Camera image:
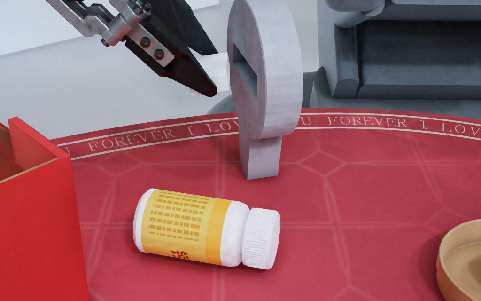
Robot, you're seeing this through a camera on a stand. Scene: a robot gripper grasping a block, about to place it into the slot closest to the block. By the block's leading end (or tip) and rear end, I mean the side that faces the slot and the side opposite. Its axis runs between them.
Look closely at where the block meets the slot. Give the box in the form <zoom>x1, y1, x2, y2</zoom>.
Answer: <zoom>190, 30, 290, 130</zoom>
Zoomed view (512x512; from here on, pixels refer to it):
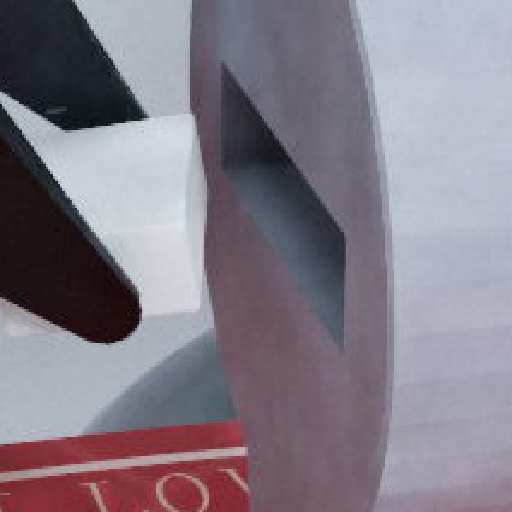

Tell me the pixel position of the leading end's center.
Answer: (197, 206)

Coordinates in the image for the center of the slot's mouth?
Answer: (279, 201)

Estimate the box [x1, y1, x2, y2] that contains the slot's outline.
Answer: [221, 59, 346, 355]

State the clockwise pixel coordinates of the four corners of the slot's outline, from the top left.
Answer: (221, 59), (346, 236), (343, 355), (221, 169)

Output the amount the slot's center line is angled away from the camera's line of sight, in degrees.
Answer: 75.1

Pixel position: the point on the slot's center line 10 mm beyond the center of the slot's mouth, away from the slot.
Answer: (200, 209)

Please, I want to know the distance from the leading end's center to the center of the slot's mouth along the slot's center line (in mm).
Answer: 10

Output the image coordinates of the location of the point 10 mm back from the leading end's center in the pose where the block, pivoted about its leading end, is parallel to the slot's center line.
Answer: (116, 215)

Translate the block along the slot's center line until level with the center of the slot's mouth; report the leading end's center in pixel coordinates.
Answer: (278, 197)

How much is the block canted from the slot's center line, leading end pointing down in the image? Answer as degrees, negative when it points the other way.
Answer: -3.2

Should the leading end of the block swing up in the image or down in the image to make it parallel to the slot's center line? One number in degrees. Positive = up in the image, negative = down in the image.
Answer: -3.2

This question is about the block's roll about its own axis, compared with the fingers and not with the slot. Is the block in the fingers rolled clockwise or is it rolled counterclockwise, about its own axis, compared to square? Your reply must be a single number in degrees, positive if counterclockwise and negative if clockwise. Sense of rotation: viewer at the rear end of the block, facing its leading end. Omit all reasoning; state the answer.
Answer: 10.2

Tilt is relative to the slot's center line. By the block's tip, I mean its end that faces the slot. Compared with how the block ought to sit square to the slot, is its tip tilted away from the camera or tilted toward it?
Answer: Toward it

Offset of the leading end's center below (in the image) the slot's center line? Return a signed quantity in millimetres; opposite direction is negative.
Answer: 0

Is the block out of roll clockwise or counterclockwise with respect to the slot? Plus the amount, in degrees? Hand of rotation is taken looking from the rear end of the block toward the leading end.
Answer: 10.3 deg counterclockwise
